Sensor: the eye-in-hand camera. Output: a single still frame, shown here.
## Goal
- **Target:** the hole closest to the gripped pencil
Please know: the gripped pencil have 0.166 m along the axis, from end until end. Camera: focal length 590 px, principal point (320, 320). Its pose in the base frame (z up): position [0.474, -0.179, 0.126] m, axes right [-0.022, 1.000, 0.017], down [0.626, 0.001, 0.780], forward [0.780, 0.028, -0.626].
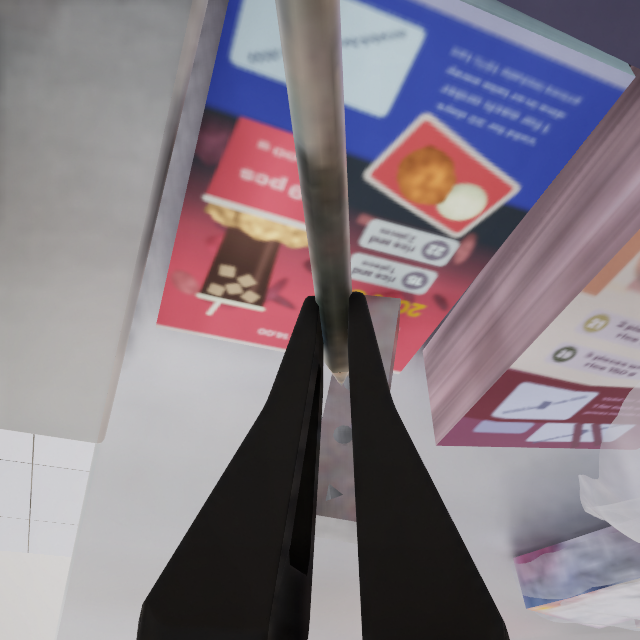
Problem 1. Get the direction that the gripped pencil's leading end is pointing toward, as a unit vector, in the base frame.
[0.99, 0.09, -0.11]
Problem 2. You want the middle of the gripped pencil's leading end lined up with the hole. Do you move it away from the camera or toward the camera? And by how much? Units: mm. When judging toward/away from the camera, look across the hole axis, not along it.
Toward, 5.5 mm
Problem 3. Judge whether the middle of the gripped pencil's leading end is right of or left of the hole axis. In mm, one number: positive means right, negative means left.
0.5
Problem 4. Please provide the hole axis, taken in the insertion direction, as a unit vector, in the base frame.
[1.00, 0.09, 0.00]
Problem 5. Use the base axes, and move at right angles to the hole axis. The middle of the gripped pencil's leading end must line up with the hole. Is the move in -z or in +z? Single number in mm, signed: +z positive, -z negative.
5.5
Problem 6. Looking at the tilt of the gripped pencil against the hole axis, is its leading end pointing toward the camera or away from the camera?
Away
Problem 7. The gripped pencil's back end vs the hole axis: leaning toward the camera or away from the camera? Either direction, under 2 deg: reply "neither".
Toward
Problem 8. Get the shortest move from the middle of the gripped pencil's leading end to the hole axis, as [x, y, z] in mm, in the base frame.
[0.0, -0.4, 5.5]
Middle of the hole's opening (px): (343, 434)
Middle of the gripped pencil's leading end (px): (341, 386)
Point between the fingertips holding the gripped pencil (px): (335, 305)
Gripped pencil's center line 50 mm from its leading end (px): (332, 287)
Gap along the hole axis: 19.2 mm
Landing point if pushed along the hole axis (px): (344, 418)
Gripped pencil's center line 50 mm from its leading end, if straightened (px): (333, 268)
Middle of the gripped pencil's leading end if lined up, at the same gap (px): (341, 402)
